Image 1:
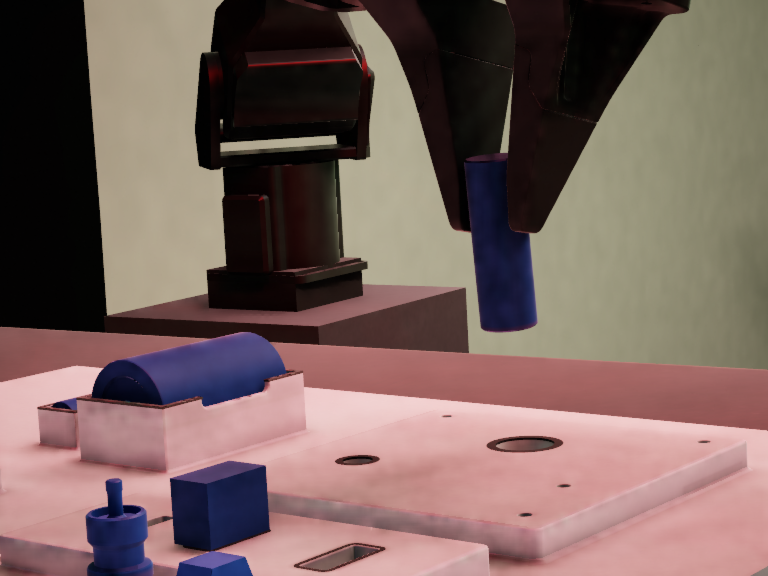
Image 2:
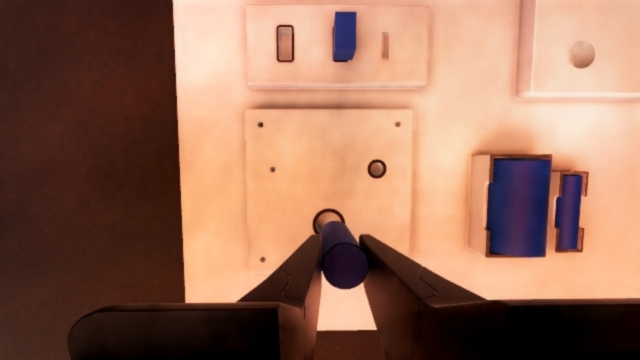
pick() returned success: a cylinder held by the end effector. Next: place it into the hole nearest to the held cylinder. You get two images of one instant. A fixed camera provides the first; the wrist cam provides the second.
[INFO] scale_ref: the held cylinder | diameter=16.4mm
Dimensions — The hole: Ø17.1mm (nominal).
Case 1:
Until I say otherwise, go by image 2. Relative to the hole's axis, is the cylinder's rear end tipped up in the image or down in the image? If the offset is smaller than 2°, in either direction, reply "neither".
up

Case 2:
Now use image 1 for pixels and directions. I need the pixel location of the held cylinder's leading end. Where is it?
[509, 326]

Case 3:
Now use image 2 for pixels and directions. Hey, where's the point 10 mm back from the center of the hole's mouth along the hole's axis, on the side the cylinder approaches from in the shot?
[329, 228]

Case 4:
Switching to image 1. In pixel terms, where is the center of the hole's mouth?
[524, 443]

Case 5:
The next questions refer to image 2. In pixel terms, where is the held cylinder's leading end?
[334, 235]

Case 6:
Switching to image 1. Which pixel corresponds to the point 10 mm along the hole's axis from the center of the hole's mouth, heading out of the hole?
[523, 409]

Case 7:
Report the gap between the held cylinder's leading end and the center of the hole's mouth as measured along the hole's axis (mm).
34.7 mm

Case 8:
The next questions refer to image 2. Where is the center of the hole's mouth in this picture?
[328, 224]

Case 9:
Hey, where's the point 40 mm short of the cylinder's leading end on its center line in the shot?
[342, 258]

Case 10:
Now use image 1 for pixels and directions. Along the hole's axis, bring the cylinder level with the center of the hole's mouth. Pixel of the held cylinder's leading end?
[514, 445]

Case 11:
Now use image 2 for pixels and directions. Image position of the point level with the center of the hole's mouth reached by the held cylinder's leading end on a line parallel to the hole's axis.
[331, 220]

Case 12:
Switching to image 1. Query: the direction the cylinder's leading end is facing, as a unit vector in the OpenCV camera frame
[0.11, 0.98, 0.18]

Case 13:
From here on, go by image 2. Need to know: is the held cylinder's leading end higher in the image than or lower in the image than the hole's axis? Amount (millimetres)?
higher, 2.7 mm

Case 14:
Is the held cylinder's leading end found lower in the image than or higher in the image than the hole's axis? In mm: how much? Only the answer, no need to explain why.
higher, 2.7 mm

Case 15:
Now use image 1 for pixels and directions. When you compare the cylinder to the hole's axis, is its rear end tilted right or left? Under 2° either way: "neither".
left

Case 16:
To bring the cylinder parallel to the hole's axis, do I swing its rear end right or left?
right

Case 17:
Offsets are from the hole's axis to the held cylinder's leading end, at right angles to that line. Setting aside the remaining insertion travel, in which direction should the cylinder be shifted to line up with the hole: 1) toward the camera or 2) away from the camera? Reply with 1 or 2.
2

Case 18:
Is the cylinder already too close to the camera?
Yes

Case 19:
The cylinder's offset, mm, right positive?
-2.9 mm

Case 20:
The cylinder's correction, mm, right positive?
2.9 mm
